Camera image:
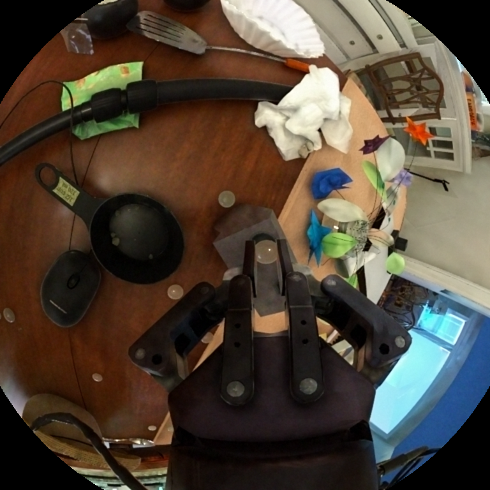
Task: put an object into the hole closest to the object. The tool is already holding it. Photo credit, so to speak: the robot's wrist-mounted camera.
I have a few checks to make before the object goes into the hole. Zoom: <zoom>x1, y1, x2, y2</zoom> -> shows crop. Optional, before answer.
<zoom>230, 200, 330, 300</zoom>
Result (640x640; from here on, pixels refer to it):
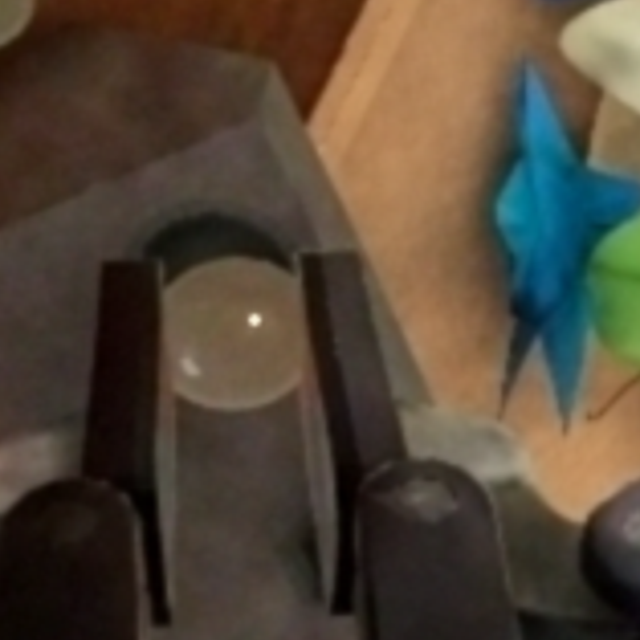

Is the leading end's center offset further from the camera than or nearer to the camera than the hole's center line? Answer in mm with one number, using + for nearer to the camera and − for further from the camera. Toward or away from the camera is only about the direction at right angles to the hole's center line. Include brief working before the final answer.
Leading end at (233, 314), hole at (212, 286)
Gap along the axis ≈ 20.1 mm
Pushed straight in, it lands at (249, 245)
Its miss has a component of 49.6 px nearer to the camera
Scale that way ≈ 6.75 px/mm
Offset = 49.6 / 6.75 = 7.3 mm
Answer: +7.3

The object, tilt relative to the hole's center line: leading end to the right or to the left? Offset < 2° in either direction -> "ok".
Left

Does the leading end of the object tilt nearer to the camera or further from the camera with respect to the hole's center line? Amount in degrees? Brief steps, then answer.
Leading end at (233, 314)
10 mm back along its center line: (235, 367)
If it were straight, that would be at (223, 356)
The difference has a component of 8.6 px further from the camera
At about 7.81 px/mm, that's 8.6 / 7.81 = 1.1 mm
Its rear end leans asin(1.1 / 10) = 6° that way, so its leading end points nearer to the camera
Answer: 6° nearer

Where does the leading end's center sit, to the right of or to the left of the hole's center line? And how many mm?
3.4 mm right
